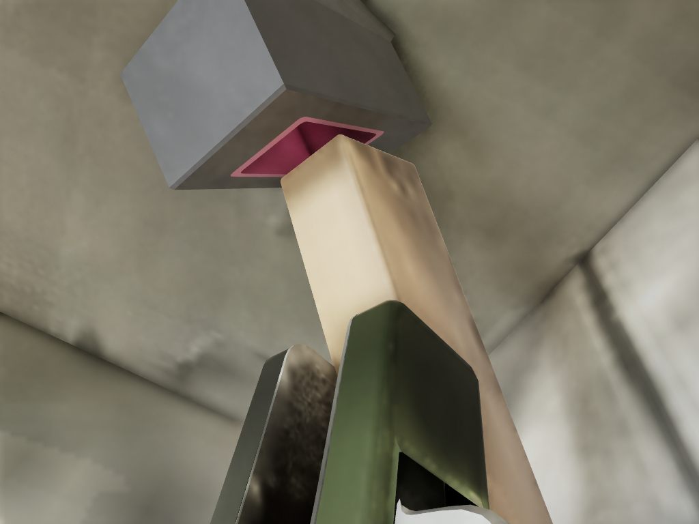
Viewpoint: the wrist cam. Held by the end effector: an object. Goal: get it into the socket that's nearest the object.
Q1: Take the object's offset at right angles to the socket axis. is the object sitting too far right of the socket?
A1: yes
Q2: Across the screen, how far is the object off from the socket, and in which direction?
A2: 5.0 mm to the right
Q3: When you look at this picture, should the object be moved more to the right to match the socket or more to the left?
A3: left
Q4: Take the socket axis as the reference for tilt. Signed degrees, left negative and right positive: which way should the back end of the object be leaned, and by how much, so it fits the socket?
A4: +5°
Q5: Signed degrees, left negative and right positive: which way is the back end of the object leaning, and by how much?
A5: -5°
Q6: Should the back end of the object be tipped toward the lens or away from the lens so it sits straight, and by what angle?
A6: Away from the lens, 11°
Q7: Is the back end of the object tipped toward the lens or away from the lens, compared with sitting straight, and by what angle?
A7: Toward the lens, 11°
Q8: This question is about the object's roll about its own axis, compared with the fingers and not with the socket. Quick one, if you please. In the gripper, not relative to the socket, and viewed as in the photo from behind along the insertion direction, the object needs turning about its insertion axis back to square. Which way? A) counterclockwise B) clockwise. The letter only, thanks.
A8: B
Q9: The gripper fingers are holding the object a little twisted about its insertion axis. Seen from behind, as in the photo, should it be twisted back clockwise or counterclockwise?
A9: Clockwise
